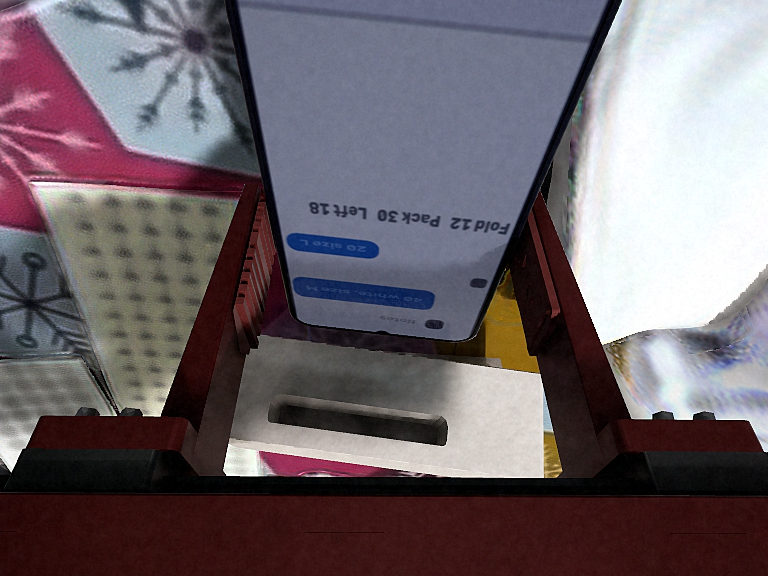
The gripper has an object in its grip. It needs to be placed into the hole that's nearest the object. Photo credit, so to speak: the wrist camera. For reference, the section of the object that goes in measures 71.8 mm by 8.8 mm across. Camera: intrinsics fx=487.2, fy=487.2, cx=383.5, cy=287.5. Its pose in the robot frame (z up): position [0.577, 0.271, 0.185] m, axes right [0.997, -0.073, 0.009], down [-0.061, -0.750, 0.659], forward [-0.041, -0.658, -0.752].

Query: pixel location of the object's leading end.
(382,327)
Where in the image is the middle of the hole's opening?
(358,419)
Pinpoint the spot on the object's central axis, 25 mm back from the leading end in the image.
(386,292)
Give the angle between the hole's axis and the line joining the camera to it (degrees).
8
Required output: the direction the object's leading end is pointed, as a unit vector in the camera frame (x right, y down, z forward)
[-0.05, 0.56, 0.83]
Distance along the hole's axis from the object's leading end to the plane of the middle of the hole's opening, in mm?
Hard to tell when looking along the axis: about 23 to 45 mm. A look from the side would help.
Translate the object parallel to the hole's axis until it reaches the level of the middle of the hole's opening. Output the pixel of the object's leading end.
(379,346)
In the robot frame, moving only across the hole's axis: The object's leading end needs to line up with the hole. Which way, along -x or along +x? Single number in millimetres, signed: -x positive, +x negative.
+10
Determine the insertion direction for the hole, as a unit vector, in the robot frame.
[-0.12, -0.89, -0.43]
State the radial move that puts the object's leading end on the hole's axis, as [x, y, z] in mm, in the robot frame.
[-9.7, -12.6, 28.7]
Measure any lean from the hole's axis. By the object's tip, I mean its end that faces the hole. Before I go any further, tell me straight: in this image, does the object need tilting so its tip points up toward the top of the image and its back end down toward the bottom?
Yes
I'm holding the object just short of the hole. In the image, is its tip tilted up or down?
Down
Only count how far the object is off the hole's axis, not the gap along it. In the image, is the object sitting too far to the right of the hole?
Yes
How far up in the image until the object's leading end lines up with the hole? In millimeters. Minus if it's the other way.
-32
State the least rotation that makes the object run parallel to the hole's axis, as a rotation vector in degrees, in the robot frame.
[11, -1, 0]
